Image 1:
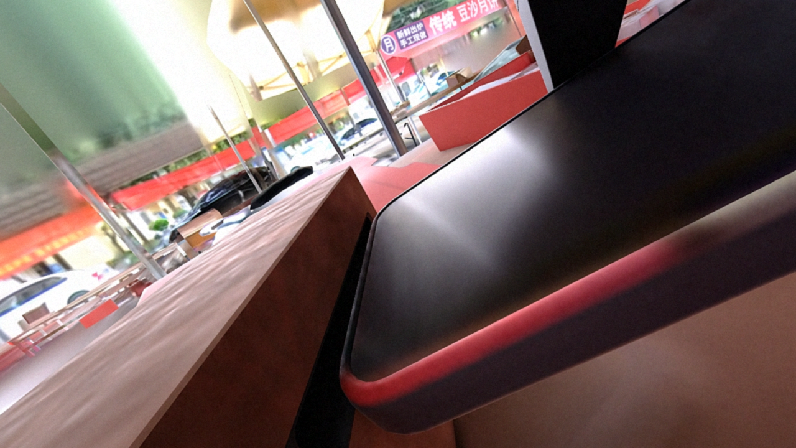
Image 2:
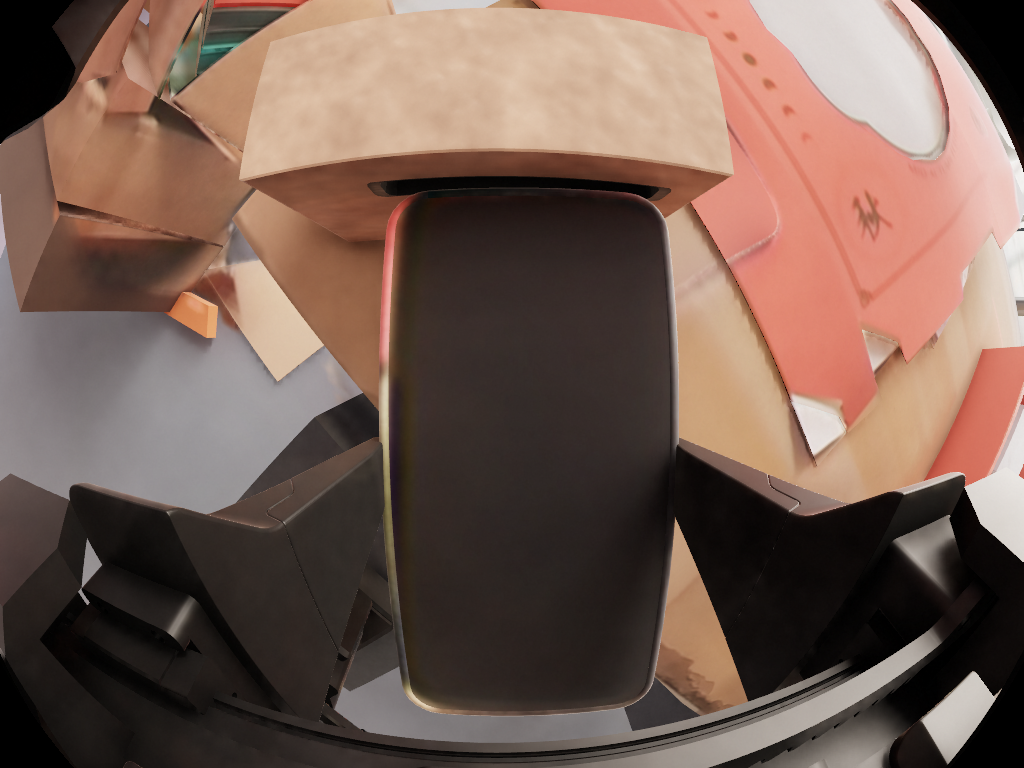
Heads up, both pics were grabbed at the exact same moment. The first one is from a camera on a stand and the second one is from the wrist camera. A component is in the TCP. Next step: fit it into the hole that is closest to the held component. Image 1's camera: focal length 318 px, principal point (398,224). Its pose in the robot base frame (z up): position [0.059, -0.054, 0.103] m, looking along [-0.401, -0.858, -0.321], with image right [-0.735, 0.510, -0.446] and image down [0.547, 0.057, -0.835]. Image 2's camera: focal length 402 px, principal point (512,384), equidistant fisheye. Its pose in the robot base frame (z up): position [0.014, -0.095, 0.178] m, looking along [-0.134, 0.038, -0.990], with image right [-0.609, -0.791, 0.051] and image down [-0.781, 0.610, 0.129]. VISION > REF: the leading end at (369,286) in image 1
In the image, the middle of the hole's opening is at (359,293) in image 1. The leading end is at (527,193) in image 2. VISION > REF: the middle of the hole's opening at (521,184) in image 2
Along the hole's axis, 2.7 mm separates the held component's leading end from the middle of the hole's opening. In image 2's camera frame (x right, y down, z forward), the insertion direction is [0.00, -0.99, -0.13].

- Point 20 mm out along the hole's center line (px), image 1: (430,264)
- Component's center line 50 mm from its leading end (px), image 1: (548,177)
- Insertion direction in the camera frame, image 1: [-0.89, 0.40, 0.21]
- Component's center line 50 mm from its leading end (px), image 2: (530,365)
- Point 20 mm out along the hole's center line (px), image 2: (521,250)
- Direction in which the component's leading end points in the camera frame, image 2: [-0.01, -1.00, 0.03]
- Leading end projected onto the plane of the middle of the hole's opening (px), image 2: (527,185)
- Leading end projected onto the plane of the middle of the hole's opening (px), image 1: (360,289)
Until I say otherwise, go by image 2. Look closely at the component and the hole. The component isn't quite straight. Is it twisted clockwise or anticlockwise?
anticlockwise
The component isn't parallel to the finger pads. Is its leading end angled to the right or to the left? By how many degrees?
Left, 1 degree
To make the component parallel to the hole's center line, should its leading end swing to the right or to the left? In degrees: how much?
Right, 1 degree
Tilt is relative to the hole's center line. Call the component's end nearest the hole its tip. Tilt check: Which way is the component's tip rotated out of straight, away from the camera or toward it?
The tip is rotated 9° away from the camera.
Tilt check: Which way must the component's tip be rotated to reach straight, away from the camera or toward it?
The tip must be rotated 9° toward the camera.
